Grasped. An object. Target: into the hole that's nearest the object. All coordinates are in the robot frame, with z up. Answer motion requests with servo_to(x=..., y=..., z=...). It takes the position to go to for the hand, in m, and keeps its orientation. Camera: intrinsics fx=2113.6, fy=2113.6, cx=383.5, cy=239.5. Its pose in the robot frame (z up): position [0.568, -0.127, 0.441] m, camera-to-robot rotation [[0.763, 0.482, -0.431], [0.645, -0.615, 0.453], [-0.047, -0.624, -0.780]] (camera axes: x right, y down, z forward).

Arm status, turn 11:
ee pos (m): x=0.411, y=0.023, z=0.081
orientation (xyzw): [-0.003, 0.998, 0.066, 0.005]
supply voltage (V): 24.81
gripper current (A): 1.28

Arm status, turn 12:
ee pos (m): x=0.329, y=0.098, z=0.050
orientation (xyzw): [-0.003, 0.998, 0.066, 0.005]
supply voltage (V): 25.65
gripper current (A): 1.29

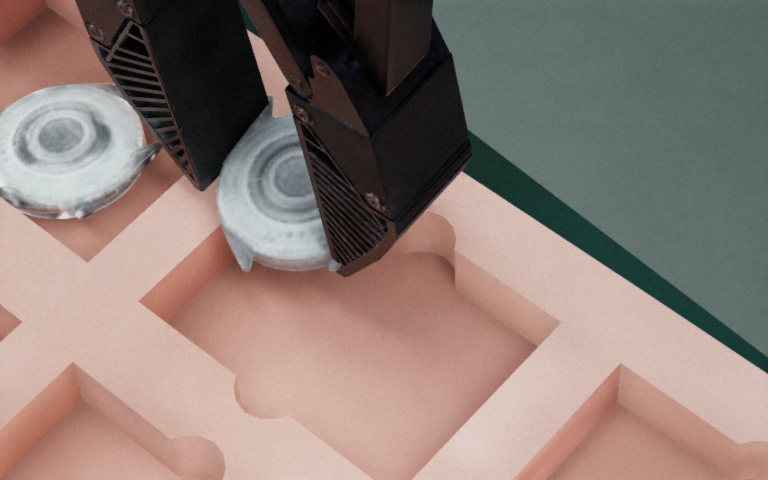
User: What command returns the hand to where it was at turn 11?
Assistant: servo_to(x=0.411, y=0.023, z=0.081)
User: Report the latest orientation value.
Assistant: [-0.003, 0.998, 0.066, 0.005]
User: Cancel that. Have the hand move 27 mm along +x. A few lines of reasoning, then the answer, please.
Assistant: Now at x=0.329, y=0.098, z=0.050
Move by x=0.027, y=0.000, z=0.000
x: 0.329 + 0.027 = 0.356
y: 0.098 + 0.000 = 0.098
z: 0.050 + 0.000 = 0.050
Answer: servo_to(x=0.356, y=0.098, z=0.050)
